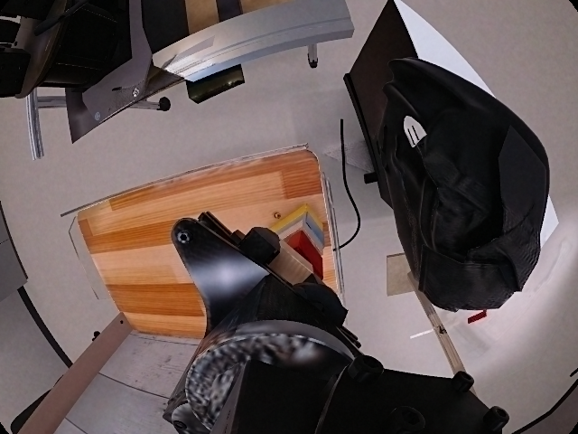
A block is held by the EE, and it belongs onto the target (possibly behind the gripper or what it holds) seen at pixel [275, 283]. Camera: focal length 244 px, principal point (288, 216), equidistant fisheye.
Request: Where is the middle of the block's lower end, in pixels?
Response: (280, 267)
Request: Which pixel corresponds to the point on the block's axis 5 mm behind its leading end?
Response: (279, 270)
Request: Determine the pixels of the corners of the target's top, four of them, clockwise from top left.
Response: (230, 285), (298, 246), (324, 279), (256, 313)
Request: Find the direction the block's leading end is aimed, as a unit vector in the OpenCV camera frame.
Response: [0.04, -0.15, 0.99]
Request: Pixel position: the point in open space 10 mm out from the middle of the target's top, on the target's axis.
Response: (273, 292)
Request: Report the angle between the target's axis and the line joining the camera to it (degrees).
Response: 36°
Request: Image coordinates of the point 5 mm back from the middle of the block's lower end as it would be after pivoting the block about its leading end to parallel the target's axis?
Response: (279, 271)
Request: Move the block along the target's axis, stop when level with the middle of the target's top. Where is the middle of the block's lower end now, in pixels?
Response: (281, 261)
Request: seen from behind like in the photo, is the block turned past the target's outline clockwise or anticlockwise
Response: anticlockwise
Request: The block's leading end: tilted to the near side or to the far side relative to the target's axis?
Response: far side
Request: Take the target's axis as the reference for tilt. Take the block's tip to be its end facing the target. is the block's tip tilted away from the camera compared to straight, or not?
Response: yes
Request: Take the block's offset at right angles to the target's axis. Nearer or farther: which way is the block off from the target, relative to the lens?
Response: Nearer
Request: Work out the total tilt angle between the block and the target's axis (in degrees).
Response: 11°
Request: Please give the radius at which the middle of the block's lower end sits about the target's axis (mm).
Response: 19 mm
